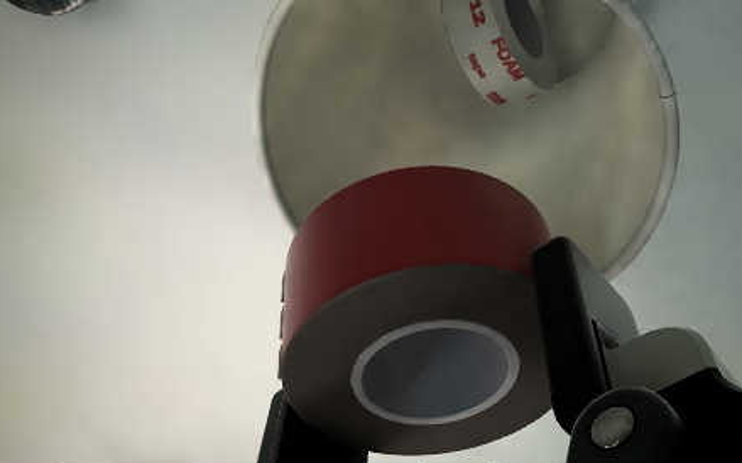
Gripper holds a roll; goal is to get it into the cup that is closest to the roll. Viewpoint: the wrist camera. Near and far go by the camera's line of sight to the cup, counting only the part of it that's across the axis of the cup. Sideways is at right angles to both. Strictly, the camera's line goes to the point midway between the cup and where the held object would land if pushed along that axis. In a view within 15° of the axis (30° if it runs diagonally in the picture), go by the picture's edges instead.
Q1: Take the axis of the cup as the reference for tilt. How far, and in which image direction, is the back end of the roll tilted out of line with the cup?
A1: 22.6° to the right
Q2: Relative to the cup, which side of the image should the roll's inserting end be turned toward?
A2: Right
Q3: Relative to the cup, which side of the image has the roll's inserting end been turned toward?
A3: Left
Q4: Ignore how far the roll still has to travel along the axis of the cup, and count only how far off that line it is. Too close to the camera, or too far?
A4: Too far.
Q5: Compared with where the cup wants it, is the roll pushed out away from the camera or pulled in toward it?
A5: Pushed out
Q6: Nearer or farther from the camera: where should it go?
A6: nearer
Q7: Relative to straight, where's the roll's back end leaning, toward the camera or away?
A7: It's leaning away from the camera.
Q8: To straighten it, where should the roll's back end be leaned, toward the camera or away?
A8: It should be leaned toward the camera.
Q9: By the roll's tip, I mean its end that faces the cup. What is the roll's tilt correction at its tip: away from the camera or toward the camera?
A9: The tip needs 2.8° away from the camera.
